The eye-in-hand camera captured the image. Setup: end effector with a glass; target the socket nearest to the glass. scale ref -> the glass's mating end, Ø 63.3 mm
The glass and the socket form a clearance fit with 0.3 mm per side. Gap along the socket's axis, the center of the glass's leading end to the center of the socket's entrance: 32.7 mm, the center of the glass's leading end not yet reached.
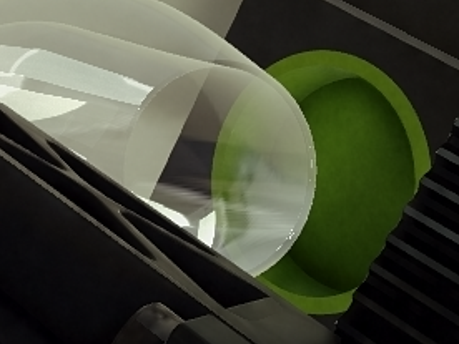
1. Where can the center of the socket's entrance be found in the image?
(308, 178)

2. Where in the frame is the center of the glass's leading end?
(211, 170)

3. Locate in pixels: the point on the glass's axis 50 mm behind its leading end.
(91, 156)

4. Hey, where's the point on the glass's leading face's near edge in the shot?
(317, 181)

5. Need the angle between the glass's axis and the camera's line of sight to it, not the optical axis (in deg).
29 degrees

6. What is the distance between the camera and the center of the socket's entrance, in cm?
22.2 cm

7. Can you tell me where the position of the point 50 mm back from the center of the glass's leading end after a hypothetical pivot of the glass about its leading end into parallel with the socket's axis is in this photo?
(53, 154)

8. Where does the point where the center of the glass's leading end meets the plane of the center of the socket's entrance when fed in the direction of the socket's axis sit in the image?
(288, 177)

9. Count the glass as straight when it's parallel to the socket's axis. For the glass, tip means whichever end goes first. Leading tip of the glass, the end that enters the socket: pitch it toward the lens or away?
Toward the lens

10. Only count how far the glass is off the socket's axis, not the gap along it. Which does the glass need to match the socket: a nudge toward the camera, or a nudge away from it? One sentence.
It needs a nudge toward the camera.

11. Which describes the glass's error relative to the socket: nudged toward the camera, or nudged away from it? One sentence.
It's nudged away from the camera.
